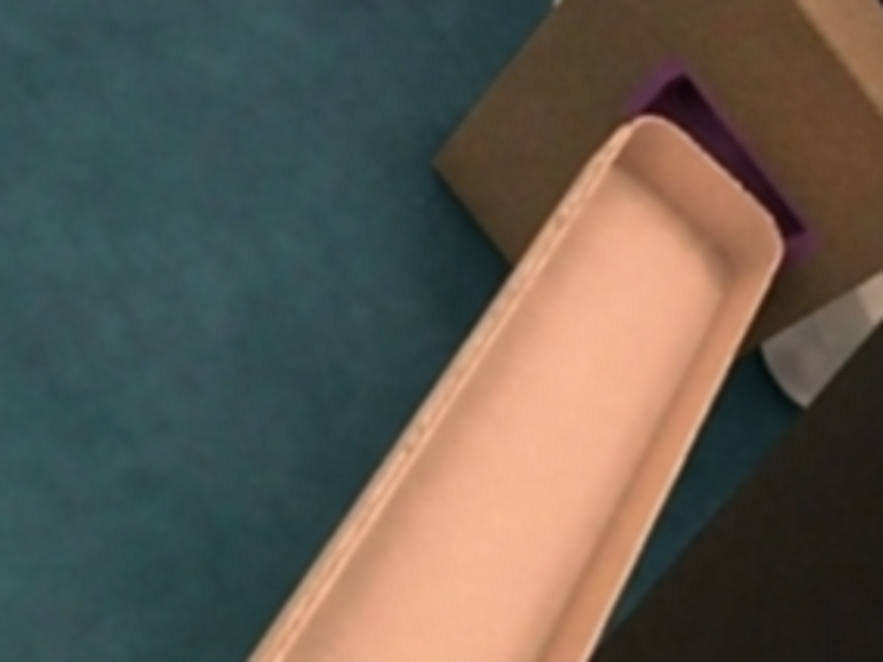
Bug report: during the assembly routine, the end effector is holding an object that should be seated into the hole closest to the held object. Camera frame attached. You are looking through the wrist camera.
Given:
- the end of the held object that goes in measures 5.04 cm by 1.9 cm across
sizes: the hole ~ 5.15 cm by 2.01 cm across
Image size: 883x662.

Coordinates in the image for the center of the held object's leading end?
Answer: (697, 186)

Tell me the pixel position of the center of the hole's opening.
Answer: (719, 173)

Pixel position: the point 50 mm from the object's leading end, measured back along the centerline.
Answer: (625, 310)

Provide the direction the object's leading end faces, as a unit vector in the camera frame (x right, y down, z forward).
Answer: [0.48, -0.70, 0.53]

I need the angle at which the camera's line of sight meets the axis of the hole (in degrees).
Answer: 39°

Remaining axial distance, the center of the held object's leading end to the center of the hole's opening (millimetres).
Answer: 12 mm

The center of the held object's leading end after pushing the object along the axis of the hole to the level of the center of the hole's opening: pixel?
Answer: (723, 166)

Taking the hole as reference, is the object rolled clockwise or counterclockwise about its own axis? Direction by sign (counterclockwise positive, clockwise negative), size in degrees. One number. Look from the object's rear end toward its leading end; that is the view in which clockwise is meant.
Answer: 0

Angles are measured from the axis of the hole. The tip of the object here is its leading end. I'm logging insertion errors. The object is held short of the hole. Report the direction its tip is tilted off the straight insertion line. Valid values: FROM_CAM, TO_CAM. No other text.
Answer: FROM_CAM

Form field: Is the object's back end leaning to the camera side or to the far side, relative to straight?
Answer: The back end leans 6° to the camera side.

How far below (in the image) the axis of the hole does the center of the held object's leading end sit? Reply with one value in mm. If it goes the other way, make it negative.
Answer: -1

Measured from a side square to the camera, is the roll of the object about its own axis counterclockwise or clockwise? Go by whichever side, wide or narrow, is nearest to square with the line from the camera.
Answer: clockwise

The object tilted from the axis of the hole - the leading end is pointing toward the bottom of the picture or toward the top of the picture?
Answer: up

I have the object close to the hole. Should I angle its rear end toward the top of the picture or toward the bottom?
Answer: Top
